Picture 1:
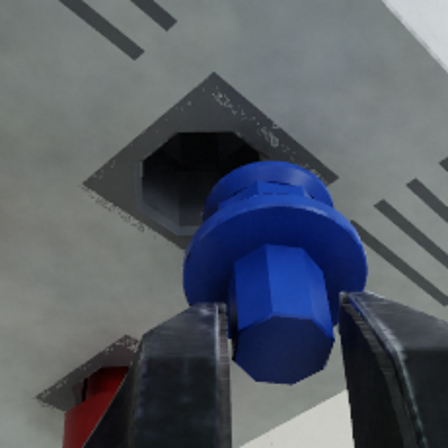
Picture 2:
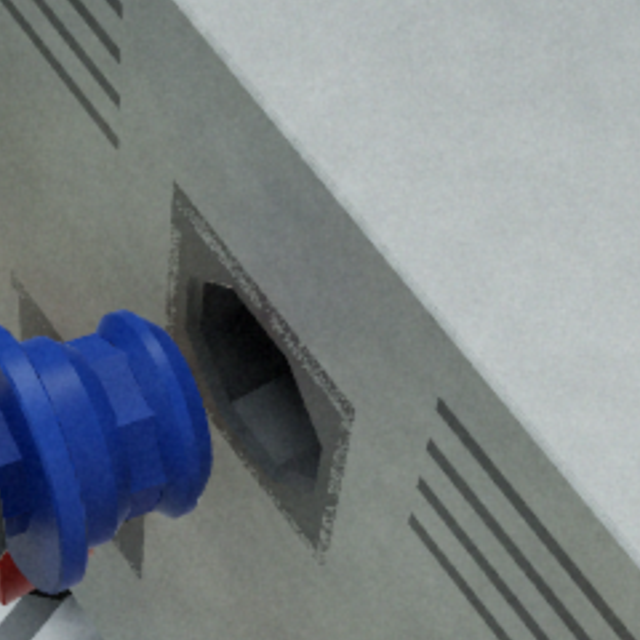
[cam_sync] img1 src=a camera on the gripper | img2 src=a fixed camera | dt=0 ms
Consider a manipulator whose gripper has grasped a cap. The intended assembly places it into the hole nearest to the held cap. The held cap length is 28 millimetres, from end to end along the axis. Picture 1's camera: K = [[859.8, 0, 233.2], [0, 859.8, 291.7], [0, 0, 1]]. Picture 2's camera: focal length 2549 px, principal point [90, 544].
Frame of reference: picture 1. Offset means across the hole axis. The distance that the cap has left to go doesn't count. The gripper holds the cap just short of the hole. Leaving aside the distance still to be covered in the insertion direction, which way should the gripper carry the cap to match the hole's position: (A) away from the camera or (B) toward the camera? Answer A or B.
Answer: A
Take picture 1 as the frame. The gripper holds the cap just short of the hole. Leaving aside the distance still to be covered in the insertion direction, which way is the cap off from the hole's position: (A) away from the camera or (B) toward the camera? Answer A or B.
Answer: B
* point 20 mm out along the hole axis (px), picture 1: [211, 285]
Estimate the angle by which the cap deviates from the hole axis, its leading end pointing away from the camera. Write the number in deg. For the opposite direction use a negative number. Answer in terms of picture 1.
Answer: 9.3
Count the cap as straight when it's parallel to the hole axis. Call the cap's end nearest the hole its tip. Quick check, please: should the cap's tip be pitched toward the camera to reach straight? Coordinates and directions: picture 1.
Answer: Yes
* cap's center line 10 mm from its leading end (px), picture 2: [65, 442]
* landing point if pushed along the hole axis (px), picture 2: [276, 349]
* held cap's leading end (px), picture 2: [173, 405]
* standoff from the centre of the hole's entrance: 10.4 mm
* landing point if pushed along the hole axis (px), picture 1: [260, 159]
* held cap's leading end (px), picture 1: [267, 209]
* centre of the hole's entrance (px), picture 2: [253, 383]
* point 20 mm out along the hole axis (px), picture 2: [60, 488]
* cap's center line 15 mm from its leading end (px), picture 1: [274, 278]
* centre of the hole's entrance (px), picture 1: [204, 184]
